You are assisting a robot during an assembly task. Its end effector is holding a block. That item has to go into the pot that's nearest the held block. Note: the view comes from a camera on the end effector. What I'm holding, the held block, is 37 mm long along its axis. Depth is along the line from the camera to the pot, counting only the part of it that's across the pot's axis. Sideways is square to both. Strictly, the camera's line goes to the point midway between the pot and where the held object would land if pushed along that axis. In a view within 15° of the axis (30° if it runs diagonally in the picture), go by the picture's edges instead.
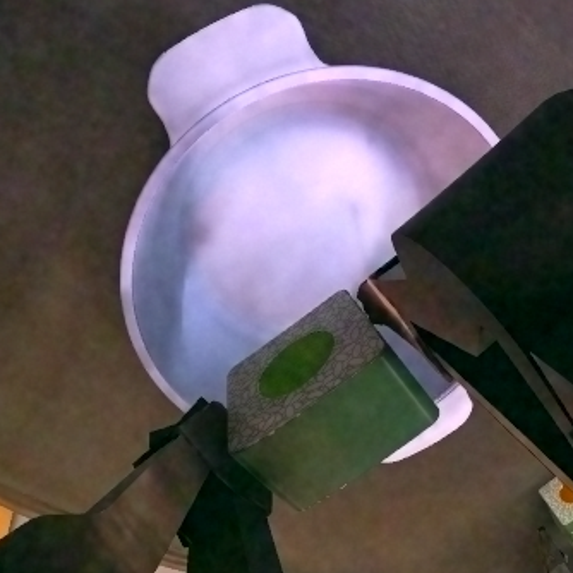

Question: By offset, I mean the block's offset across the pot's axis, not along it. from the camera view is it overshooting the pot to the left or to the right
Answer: to the left
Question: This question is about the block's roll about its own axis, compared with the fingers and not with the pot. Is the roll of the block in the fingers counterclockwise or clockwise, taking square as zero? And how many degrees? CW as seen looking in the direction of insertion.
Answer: clockwise, 3.2°
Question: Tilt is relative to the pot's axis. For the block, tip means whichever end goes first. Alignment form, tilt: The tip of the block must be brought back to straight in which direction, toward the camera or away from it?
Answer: The tip must be brought back 9.2° toward the camera.
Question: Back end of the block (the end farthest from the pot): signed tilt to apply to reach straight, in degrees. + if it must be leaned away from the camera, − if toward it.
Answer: 9.2°
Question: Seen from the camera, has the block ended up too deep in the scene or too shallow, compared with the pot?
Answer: Too deep
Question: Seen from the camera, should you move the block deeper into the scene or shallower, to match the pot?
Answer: Shallower
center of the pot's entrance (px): (345, 294)
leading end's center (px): (309, 358)
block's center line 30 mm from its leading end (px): (332, 421)
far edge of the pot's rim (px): (397, 426)
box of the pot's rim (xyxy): [133, 79, 522, 444]
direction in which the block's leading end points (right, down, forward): [-0.14, -0.09, 0.99]
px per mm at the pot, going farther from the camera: 3.1
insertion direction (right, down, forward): [-0.17, -0.24, 0.95]
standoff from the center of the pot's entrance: 13 mm
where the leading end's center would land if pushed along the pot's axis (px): (300, 333)
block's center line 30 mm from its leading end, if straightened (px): (335, 438)
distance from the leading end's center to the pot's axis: 17 mm
